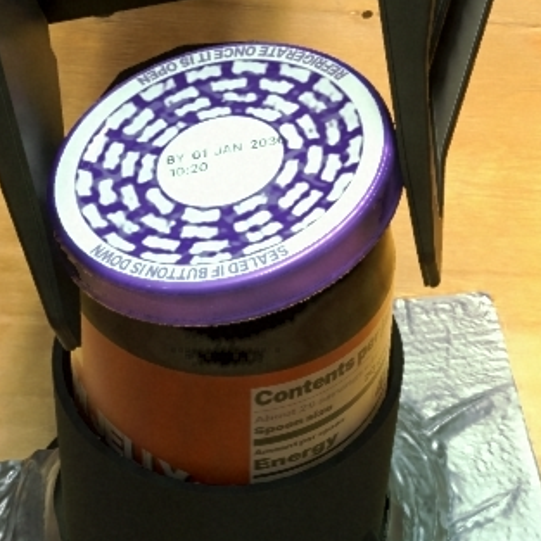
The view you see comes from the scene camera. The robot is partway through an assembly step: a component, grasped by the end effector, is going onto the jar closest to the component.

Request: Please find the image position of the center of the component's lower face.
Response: [229, 191]
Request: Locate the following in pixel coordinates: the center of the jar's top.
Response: [232, 131]
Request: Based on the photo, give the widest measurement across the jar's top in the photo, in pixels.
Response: 296 px
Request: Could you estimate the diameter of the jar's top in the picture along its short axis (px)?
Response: 192 px
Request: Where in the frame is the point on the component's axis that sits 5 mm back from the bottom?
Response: [223, 172]
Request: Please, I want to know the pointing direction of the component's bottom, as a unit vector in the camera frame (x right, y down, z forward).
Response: [0.14, 0.72, 0.68]
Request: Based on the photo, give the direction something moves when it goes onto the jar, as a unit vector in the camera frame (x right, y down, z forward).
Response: [-0.07, 0.75, 0.66]
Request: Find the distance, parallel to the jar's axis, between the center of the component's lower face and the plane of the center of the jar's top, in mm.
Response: 11.7 mm
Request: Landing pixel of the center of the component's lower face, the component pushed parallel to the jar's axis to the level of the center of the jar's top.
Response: [229, 235]
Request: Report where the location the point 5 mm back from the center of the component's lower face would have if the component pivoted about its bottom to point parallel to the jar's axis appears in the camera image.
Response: [229, 171]
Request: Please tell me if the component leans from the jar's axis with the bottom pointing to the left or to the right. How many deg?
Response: Right, 12.5 deg
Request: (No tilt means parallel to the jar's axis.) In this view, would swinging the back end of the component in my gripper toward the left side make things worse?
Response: Yes
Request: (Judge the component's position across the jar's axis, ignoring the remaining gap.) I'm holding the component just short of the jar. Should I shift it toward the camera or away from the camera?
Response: I should shift it away from the camera.
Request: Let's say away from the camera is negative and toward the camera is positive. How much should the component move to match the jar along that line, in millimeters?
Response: -30.4 mm
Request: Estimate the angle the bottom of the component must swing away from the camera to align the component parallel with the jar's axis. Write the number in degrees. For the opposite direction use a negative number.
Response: -1.3
